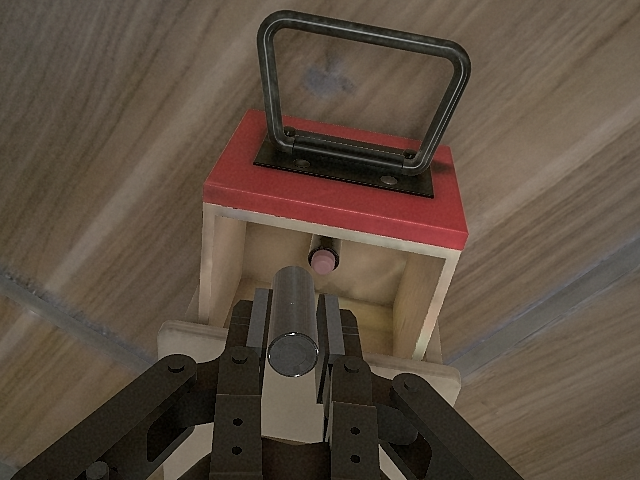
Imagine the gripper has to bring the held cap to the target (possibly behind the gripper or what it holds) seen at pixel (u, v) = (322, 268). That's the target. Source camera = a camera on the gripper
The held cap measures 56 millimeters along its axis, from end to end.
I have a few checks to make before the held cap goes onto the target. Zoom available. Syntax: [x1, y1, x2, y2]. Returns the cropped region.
[210, 170, 370, 330]
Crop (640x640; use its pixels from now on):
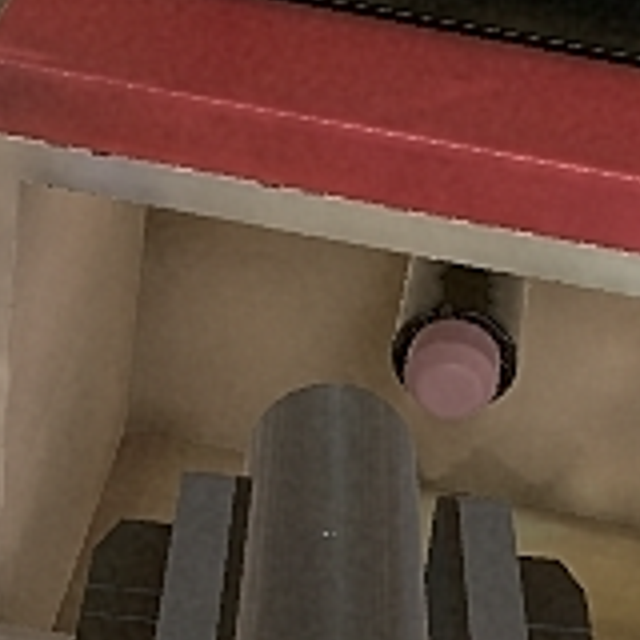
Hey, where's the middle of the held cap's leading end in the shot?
(331, 459)
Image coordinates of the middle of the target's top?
(448, 394)
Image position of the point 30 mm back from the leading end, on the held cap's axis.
(331, 594)
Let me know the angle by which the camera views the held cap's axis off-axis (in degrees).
26 degrees
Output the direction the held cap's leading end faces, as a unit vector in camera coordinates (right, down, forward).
[-0.05, -0.36, 0.93]
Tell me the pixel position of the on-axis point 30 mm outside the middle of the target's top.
(422, 555)
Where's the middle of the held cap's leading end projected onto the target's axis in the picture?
(424, 544)
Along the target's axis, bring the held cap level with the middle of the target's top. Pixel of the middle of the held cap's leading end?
(363, 313)
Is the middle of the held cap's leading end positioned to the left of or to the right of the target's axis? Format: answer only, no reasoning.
Left
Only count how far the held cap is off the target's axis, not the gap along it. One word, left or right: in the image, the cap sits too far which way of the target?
left
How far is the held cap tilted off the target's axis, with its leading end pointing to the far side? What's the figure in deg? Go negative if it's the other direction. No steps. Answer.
14
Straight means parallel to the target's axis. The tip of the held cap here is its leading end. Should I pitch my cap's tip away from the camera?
No.
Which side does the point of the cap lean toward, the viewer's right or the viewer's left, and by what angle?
The viewer's left, 6°
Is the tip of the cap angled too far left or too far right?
Too far left
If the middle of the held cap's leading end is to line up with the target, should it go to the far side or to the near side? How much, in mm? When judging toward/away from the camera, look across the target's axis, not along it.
Far side, 9.5 mm
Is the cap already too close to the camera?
Yes
